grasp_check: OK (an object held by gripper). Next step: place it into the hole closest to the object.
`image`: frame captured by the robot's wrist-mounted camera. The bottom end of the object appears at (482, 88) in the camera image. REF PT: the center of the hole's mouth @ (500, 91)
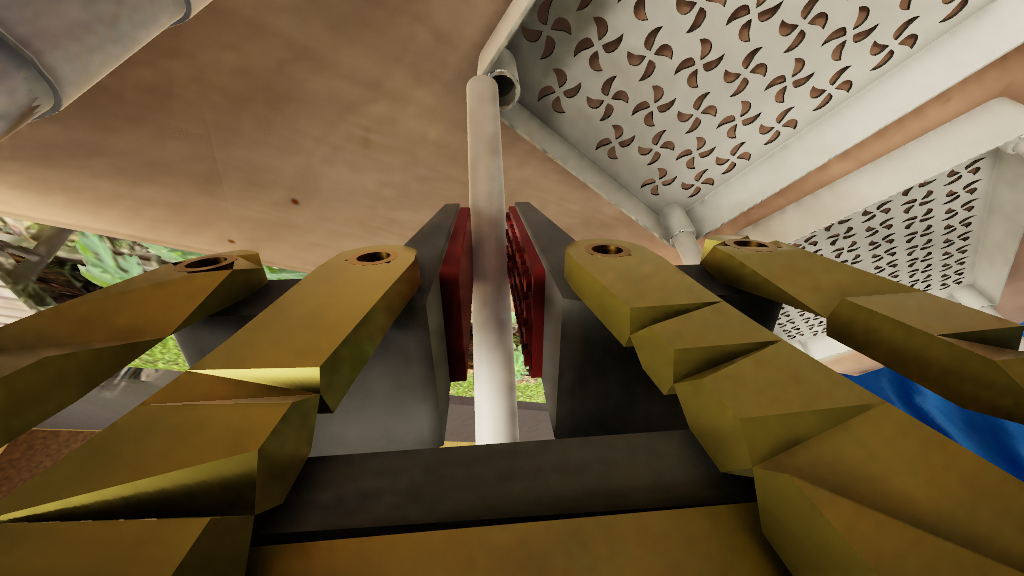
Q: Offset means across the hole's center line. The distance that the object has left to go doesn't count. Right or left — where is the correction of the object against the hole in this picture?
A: Right

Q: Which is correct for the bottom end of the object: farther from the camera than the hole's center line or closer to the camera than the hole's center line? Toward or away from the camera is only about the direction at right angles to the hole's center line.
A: Closer

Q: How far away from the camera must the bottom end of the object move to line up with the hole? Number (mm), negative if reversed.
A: 5

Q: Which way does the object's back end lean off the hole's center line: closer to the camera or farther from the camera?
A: Farther

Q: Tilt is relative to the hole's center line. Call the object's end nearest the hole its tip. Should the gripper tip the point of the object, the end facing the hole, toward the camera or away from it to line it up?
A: Away from it

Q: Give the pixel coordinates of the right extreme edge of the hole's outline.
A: (515, 90)

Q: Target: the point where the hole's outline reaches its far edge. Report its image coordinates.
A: (501, 107)

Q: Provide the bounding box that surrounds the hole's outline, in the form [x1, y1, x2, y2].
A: [485, 75, 515, 106]

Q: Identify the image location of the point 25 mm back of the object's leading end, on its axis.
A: (484, 141)

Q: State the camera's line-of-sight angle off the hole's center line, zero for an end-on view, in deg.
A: 24

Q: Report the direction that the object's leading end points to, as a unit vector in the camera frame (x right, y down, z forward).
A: [-0.06, -0.96, 0.29]

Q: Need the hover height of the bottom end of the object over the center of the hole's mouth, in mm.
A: 8

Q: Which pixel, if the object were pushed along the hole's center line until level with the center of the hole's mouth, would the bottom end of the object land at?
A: (482, 79)

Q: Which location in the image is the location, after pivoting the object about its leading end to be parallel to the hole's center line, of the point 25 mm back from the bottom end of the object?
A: (483, 121)

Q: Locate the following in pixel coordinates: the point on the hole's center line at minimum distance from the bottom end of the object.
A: (501, 100)
